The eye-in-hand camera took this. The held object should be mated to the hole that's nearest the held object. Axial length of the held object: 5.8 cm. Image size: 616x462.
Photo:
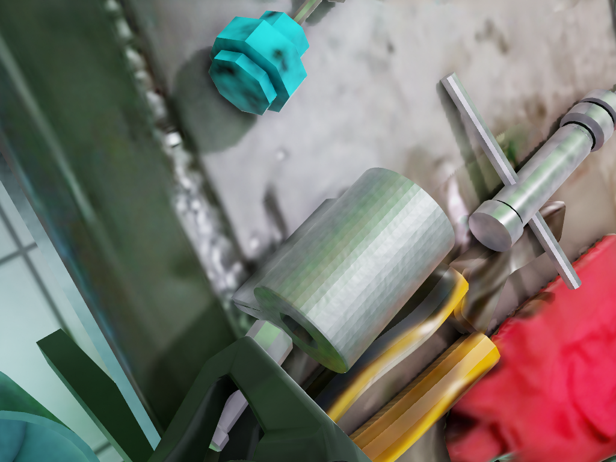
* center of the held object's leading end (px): (276, 332)
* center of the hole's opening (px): (298, 330)
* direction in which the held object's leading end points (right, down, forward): [0.54, -0.72, 0.43]
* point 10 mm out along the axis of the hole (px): (274, 357)
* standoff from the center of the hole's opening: 5.3 mm
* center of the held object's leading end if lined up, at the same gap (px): (285, 345)
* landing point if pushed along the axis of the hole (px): (289, 317)

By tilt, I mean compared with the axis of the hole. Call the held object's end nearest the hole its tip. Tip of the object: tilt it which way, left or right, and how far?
7° to the right

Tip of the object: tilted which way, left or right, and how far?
7° to the left

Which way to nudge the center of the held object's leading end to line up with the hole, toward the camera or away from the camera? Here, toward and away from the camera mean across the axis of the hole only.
away

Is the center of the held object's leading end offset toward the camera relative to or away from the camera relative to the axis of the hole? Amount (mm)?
toward, 4.2 mm

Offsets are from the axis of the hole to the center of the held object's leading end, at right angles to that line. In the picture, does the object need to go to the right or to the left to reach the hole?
It needs to go to the right.

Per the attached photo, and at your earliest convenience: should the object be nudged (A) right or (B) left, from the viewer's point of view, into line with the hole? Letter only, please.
A

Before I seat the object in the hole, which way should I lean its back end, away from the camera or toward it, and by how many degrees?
Away from the camera, by 6 degrees.

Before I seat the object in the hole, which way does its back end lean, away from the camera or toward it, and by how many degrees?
Toward the camera, by 6 degrees.
